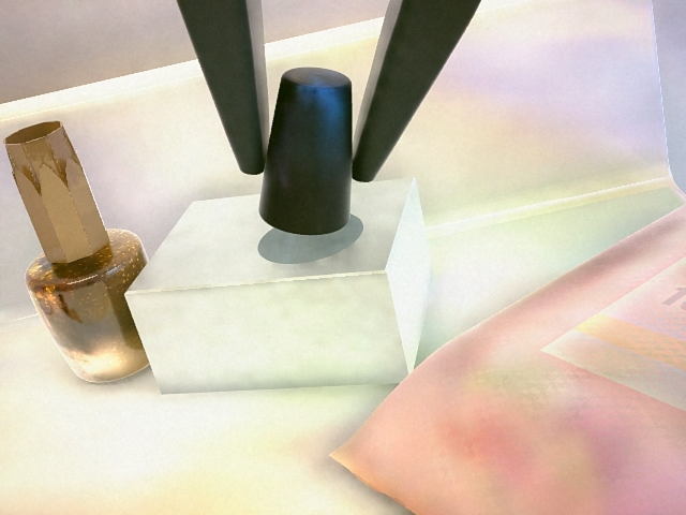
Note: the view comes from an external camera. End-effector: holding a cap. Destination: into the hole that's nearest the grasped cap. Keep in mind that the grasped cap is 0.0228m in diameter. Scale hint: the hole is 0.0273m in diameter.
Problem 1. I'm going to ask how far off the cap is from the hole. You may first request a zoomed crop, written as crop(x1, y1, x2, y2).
crop(120, 10, 420, 310)
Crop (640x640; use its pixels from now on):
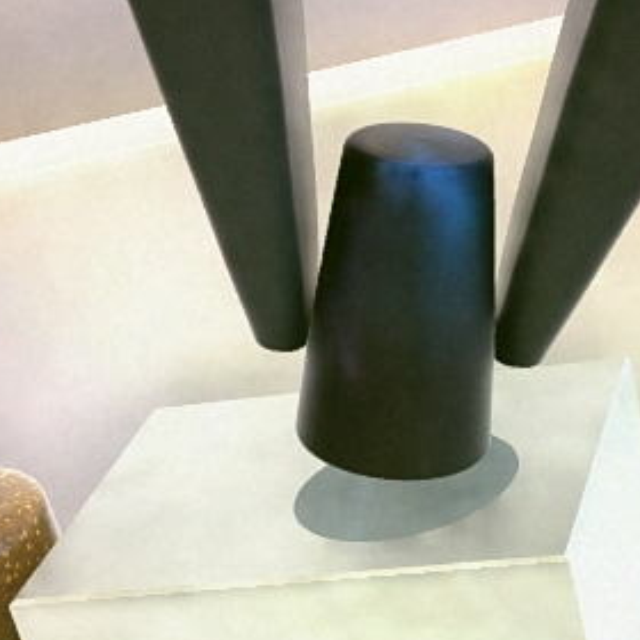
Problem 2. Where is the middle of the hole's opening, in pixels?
(405, 483)
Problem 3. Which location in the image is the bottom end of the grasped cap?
(392, 437)
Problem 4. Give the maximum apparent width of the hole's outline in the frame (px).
230
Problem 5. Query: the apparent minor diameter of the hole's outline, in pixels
100
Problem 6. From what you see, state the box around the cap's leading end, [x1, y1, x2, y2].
[295, 395, 489, 483]
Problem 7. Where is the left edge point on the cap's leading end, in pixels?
(295, 435)
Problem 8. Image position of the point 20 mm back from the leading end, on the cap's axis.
(407, 278)
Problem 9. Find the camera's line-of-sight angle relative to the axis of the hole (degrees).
64
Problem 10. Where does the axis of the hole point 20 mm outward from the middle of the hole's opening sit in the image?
(366, 329)
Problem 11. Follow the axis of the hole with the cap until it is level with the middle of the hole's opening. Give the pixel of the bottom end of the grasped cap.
(404, 484)
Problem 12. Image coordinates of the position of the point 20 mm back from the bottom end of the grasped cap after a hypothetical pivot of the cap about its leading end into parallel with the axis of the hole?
(352, 280)
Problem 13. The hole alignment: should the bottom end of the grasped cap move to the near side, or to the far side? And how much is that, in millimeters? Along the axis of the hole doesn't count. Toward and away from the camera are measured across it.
0.3 mm to the far side
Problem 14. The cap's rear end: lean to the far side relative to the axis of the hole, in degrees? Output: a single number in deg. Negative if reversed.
-3
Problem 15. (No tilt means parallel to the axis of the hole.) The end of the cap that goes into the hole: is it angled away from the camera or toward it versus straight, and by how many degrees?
Away from the camera, 3°
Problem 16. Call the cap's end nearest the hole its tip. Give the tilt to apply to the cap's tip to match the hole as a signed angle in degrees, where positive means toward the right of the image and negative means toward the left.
+17°
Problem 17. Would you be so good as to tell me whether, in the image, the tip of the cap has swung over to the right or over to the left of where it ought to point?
It has swung 17° over to the left.
